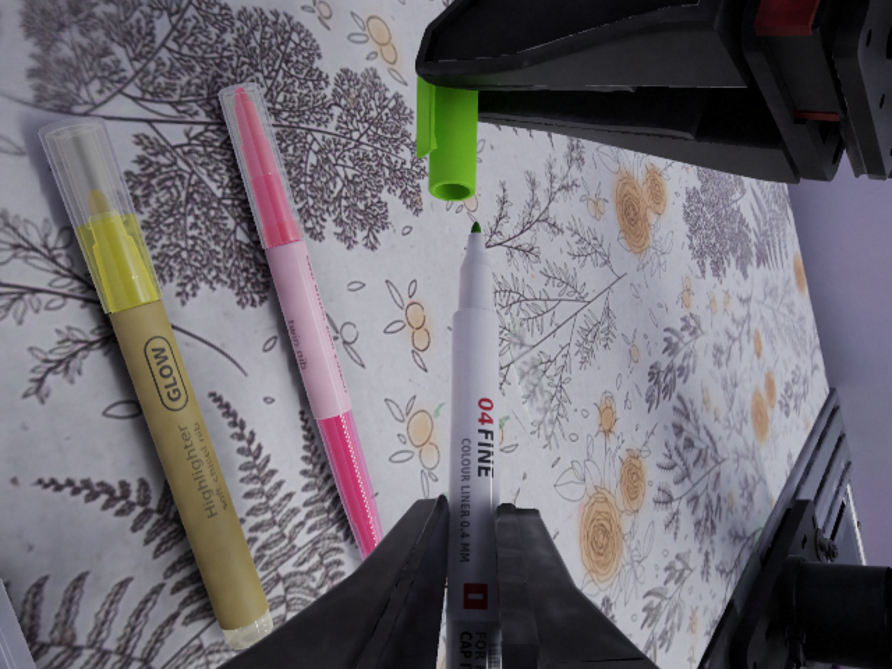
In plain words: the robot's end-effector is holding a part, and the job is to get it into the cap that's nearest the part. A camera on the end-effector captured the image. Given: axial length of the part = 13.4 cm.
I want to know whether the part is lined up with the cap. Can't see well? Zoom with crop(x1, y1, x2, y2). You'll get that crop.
crop(380, 140, 590, 350)
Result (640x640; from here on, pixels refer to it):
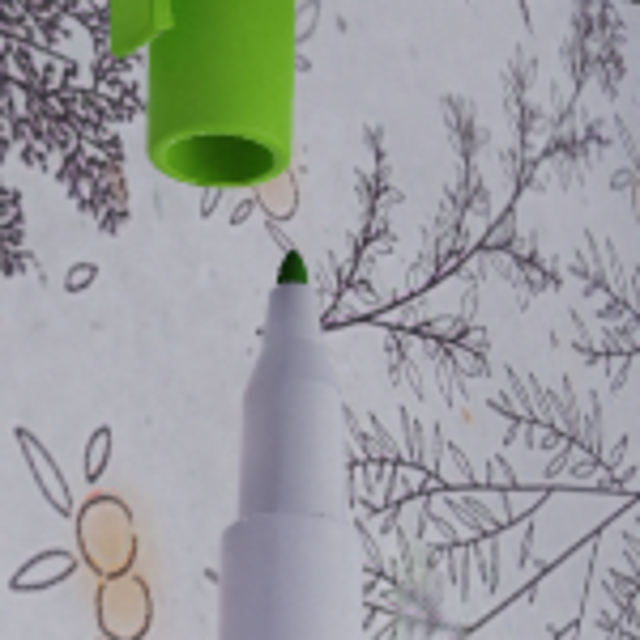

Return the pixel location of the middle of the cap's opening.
(219, 158)

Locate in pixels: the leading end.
(293, 251)

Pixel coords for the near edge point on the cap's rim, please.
(218, 134)

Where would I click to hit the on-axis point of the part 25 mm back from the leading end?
(290, 556)

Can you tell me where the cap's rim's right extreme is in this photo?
(274, 159)

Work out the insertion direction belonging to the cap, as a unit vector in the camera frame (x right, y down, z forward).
[0.03, -0.97, 0.23]

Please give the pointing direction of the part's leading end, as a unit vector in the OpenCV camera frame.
[0.02, -0.93, 0.35]

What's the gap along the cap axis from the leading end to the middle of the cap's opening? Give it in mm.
7 mm

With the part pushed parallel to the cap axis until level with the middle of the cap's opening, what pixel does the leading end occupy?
(294, 160)

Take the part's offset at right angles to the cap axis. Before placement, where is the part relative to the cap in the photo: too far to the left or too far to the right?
It's too far to the right.

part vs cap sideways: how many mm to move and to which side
6 mm, left

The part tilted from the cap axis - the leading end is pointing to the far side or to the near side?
Far side
